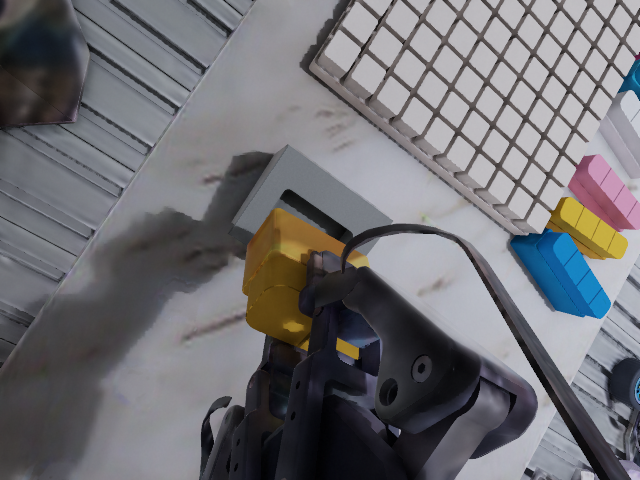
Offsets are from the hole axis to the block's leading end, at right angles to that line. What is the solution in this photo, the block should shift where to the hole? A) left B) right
B

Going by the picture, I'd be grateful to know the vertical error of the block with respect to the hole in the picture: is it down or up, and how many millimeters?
Up, 8 mm

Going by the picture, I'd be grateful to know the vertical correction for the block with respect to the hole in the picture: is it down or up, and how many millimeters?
Down, 8 mm

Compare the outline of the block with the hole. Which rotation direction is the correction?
Clockwise

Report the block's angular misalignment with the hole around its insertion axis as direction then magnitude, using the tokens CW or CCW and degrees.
CCW 2

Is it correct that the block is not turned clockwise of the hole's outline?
Yes

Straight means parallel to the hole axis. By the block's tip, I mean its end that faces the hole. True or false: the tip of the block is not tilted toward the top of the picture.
False

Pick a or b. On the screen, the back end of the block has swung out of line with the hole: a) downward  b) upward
a
